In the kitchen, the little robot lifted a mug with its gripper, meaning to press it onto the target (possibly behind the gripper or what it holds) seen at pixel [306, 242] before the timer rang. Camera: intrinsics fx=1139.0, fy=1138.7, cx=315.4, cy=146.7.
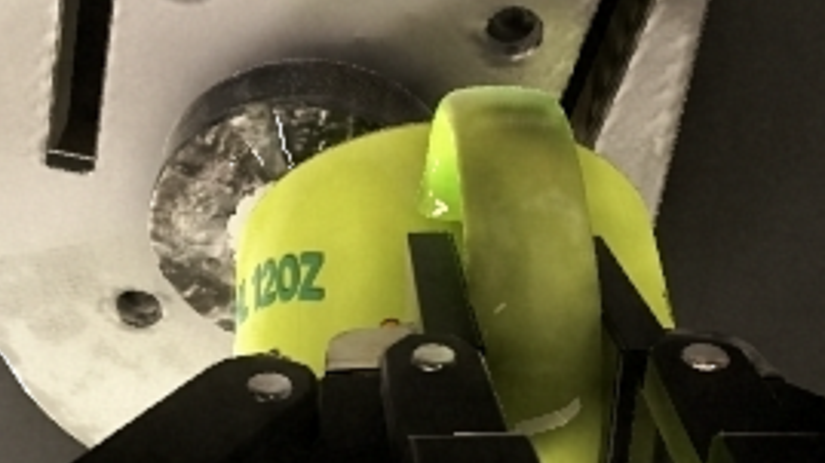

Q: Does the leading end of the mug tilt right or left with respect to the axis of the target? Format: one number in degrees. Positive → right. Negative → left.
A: -3

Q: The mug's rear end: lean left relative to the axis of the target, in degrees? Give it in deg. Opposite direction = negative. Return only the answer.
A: -3

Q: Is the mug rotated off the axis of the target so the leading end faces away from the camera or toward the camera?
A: toward

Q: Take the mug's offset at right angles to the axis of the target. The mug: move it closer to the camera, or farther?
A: Farther

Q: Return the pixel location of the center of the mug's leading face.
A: (442,257)

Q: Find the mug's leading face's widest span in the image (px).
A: 413 px

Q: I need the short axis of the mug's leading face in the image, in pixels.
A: 247 px

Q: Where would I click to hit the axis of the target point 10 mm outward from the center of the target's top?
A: (304,272)

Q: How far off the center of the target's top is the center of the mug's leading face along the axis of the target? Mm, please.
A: 11.3 mm

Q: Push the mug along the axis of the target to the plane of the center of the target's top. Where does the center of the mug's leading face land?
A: (439,224)

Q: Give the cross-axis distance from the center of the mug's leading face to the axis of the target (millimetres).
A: 29.8 mm
